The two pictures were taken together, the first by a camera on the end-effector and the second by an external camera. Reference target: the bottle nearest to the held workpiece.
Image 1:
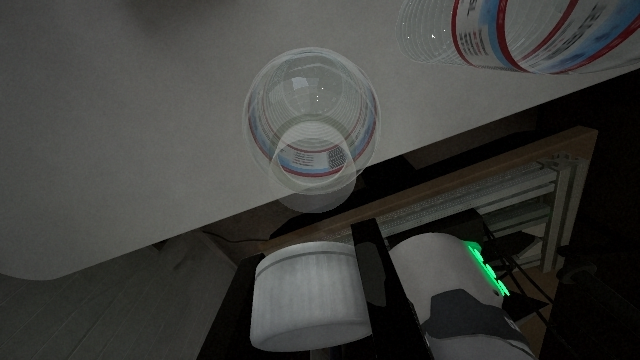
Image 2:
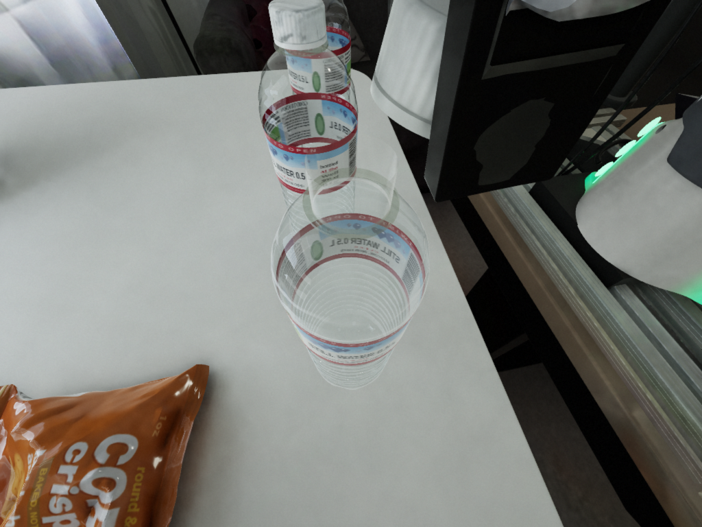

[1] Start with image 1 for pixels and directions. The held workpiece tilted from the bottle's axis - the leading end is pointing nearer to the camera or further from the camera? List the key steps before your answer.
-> Leading end at (312, 270)
10 mm back along its center line: (316, 315)
If it were straight, that would be at (312, 311)
The difference has a component of 4.4 px further from the camera
At about 2.31 px/mm, that's 4.4 / 2.31 = 1.9 mm
Its back end leans asin(1.9 / 10) = 11° that way, so its leading end points nearer to the camera
Answer: Nearer
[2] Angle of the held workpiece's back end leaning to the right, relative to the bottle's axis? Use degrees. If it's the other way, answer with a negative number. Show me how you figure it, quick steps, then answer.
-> Leading end at (312, 270)
10 mm back along its center line: (316, 315)
If it were straight, that would be at (312, 311)
The difference has a component of 4.0 px to the right
At about 4.53 px/mm, that's 4.0 / 4.53 = 0.9 mm
Its back end leans asin(0.9 / 10) = 5° that way, so its leading end points to the left
Answer: 5
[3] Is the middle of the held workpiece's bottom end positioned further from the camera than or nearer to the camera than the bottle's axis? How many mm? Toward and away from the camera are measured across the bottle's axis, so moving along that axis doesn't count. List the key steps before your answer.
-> Image 1: leading end at (312, 270), bottle at (312, 158)
Image 2: leading end at (437, 106), bottle at (351, 198)
Let g be the gap along the axis, d the offset away from image 1's camera, and s the offset to the right in image 1
s ≈ -0.2 mm
In image 1 it looks 28.8 mm out along the axis: 0.44 g + 0.9 d = 28.8
In image 2 it looks 18.2 mm out along the axis: 0.72 g - 0.16 d + 0.67 s = 18.2
Solving: g = 29.4 mm, d = 17.6 mm
Answer: Further, 17.6 mm
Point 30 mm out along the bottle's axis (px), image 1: (313, 221)
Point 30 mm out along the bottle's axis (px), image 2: (352, 91)
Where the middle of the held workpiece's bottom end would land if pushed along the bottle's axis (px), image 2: (409, 209)
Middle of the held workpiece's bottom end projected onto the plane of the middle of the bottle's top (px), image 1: (312, 201)
